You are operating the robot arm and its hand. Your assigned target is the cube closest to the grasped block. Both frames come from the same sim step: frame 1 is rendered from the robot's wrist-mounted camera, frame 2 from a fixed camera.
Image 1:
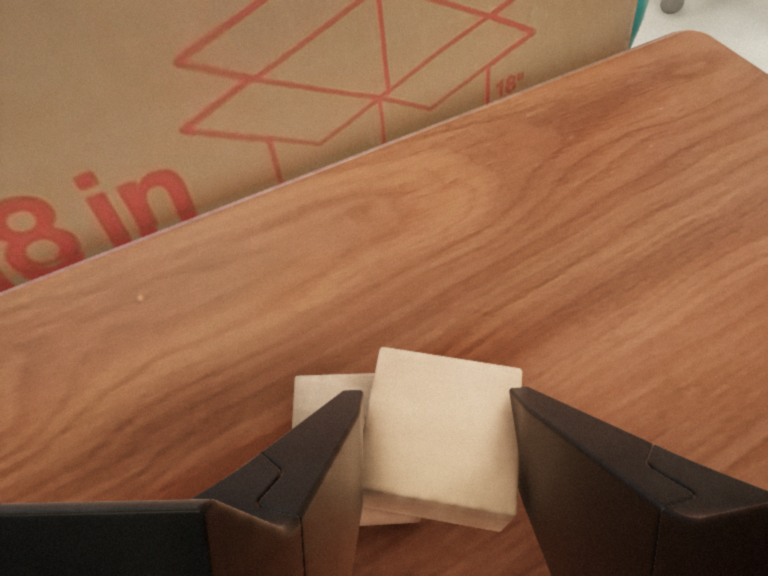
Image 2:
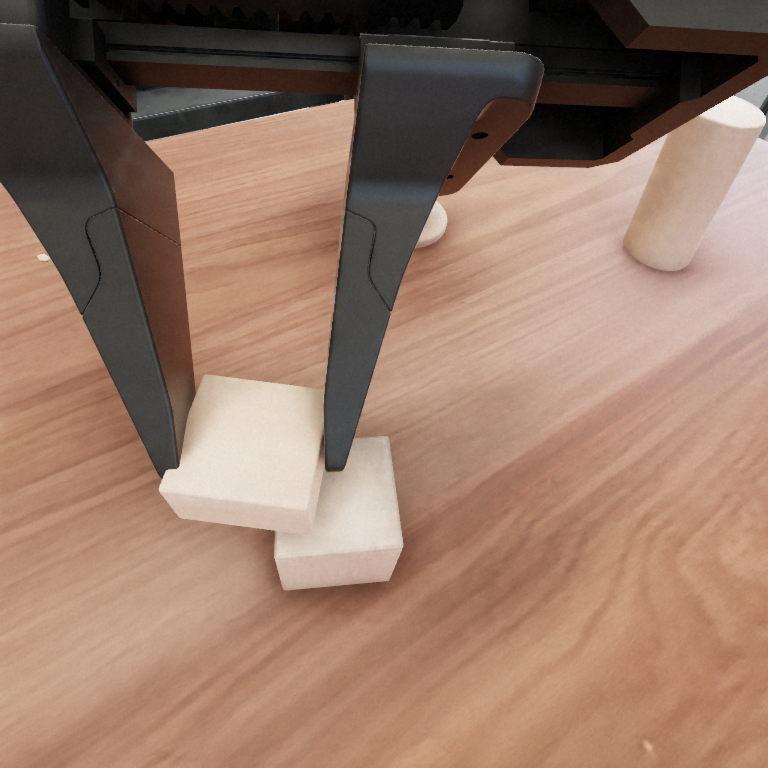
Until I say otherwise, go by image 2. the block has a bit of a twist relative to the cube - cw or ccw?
cw
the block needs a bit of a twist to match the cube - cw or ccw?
ccw
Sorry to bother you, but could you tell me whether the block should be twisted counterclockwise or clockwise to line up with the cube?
Counterclockwise
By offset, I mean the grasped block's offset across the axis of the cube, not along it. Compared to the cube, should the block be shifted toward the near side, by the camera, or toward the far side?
Toward the near side, 7.3 mm.
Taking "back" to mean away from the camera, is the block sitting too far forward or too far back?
too far back
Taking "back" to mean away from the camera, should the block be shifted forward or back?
forward
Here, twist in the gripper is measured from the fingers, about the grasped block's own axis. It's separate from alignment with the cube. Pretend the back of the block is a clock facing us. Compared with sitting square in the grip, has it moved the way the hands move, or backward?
It has moved the way the hands move, 11°.
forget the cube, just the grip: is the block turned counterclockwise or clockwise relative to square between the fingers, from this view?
clockwise
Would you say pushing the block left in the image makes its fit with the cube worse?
Yes
